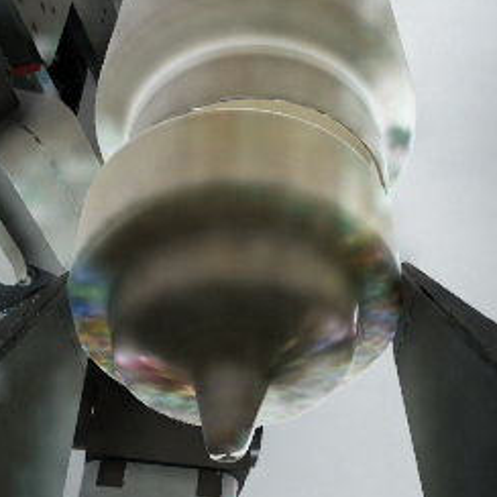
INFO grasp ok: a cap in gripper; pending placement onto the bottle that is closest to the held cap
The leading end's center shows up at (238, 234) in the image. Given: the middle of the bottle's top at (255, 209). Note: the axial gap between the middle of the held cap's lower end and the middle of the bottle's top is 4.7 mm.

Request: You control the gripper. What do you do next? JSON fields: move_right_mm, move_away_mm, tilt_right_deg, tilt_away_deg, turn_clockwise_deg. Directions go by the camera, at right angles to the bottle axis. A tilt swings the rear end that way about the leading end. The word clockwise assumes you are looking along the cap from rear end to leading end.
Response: {"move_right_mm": 3.2, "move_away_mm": -2.6, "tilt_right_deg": -1, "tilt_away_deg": 0, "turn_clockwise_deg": 0}
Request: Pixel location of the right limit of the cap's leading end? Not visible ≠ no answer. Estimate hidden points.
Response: (389, 236)
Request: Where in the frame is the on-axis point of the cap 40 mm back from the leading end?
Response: (236, 410)
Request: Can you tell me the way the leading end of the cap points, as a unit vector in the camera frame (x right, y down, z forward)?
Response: [-0.04, -0.63, 0.78]
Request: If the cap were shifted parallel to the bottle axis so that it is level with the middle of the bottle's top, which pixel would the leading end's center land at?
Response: (238, 218)
